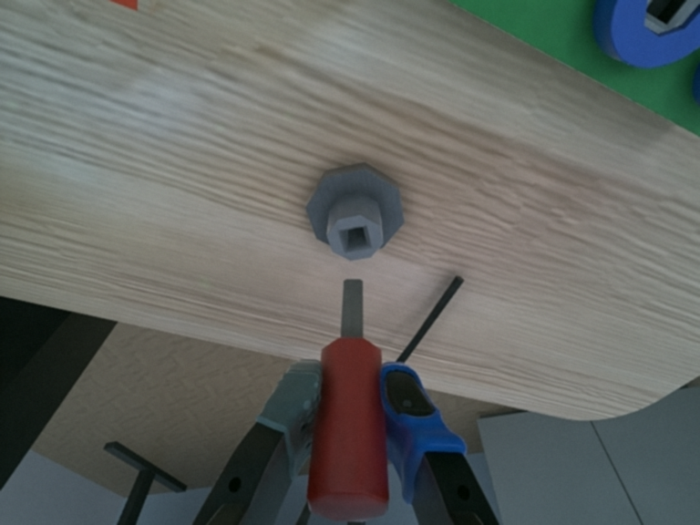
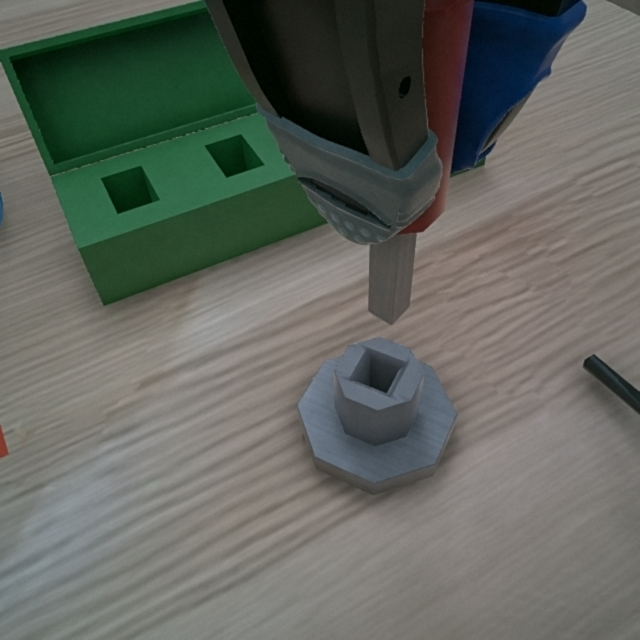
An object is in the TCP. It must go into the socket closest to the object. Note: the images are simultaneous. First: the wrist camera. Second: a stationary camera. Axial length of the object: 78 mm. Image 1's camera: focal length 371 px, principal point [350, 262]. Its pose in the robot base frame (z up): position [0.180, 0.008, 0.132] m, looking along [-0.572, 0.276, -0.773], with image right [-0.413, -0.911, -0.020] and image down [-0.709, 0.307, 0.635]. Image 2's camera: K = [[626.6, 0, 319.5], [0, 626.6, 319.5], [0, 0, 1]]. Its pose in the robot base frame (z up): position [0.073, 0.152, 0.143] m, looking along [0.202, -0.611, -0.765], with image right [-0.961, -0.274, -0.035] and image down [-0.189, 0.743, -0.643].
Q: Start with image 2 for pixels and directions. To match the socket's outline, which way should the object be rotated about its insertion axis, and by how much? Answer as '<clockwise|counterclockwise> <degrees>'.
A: counterclockwise 12
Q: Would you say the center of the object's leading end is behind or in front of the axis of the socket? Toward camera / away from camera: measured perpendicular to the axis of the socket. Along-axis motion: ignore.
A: in front
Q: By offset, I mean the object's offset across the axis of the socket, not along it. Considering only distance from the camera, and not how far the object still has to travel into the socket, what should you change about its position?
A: Move it farther from the camera
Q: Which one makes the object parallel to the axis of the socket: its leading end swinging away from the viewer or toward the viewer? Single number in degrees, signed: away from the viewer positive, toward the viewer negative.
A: 0
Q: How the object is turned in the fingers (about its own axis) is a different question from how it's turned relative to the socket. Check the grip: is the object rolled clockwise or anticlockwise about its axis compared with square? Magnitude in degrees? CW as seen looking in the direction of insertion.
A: anticlockwise, 2 deg
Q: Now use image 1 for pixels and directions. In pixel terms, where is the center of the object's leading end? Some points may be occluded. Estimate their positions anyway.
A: [353, 284]
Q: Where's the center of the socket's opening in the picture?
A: [355, 239]
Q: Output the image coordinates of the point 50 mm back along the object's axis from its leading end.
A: [350, 399]
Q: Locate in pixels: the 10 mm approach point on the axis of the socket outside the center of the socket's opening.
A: [354, 253]
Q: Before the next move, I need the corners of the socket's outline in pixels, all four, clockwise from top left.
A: [338, 230], [365, 226], [370, 247], [345, 251]
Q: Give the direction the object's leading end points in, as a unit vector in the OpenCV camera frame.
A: [0.02, -0.63, 0.78]
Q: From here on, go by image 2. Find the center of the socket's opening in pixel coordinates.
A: [378, 371]
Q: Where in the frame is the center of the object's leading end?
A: [388, 313]
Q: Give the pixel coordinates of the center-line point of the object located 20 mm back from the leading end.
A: [392, 255]
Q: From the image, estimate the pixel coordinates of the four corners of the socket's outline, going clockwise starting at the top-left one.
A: [368, 349], [406, 363], [389, 395], [350, 379]
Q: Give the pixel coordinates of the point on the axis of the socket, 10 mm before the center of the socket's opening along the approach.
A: [380, 350]
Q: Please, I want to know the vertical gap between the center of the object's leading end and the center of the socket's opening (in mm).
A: 27 mm
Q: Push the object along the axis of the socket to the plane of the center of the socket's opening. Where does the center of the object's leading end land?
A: [383, 376]
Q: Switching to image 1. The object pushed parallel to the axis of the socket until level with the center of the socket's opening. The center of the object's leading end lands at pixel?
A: [354, 243]
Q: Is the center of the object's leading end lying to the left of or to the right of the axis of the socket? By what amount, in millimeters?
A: 0 mm
